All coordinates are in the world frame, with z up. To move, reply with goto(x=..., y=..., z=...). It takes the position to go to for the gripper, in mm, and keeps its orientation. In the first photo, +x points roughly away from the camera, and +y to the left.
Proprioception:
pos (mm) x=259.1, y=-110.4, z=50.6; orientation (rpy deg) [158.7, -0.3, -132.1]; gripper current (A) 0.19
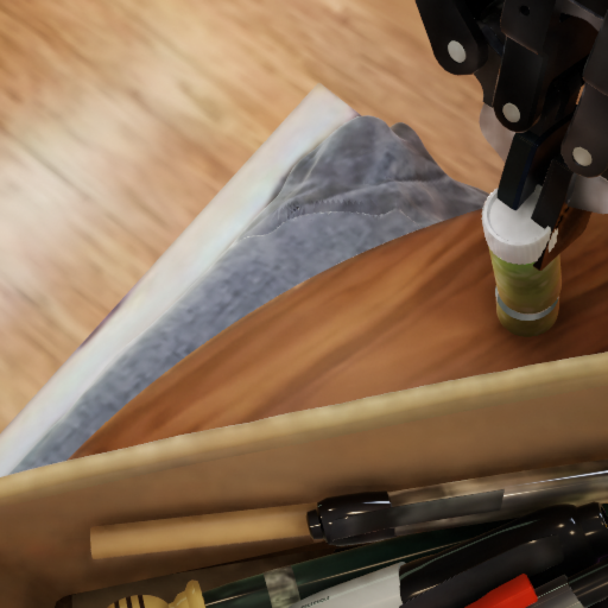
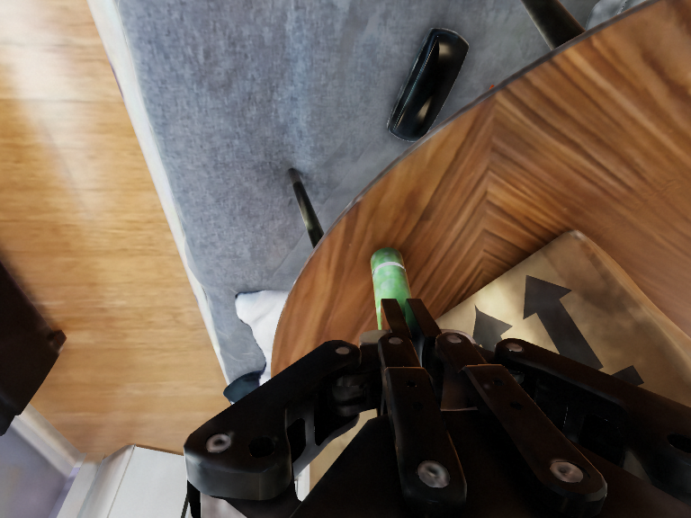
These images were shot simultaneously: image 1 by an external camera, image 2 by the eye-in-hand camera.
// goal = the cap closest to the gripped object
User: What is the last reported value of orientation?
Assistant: [158.7, -0.3, -132.1]
